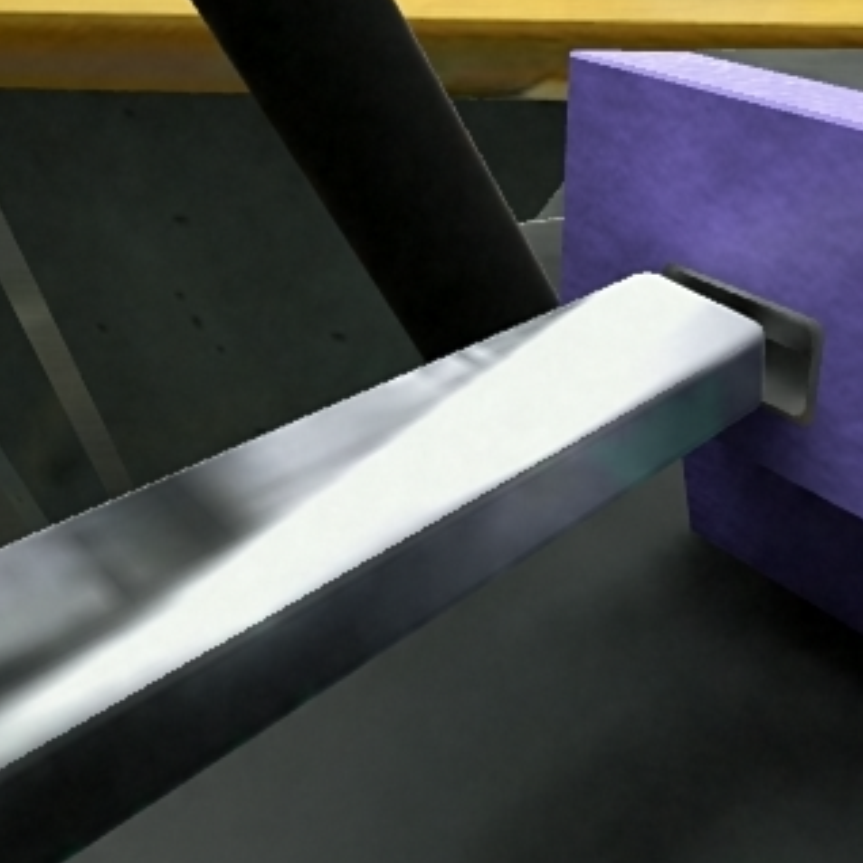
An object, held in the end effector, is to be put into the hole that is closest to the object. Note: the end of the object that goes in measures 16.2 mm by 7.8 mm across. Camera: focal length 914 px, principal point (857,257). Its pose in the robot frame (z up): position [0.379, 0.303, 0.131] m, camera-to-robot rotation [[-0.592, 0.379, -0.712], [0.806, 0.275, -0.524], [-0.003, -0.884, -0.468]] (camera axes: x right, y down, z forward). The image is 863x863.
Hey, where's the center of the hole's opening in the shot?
(734,341)
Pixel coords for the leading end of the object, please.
(709,329)
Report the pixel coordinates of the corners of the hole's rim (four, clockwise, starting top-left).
(671,267), (815,326), (803,420), (664,354)
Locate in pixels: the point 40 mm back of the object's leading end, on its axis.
(221,585)
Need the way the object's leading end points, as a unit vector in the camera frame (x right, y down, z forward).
[0.58, -0.31, 0.76]
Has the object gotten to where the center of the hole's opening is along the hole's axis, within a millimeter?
yes
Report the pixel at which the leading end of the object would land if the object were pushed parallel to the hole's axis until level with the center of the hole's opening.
(716,327)
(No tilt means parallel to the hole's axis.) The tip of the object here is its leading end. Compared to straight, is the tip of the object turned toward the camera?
Yes
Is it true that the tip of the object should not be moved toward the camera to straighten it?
Yes
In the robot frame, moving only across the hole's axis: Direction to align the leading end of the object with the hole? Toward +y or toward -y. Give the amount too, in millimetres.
+y, 2 mm
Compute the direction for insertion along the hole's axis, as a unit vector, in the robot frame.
[-0.97, 0.00, -0.23]
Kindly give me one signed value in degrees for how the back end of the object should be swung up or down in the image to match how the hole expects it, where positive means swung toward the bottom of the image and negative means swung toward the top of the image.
-7°
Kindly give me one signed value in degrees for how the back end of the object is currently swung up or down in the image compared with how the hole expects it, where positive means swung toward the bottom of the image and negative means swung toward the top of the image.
+7°
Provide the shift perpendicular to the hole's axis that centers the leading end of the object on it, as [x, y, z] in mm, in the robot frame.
[0.1, 2.4, -0.5]
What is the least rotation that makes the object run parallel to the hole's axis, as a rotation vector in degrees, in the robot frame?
[0, -8, -1]
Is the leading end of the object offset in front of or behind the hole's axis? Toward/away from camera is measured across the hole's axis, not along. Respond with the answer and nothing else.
behind
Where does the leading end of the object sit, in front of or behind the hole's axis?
behind
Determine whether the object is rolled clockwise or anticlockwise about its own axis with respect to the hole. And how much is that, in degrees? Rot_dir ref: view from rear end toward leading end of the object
0 degrees
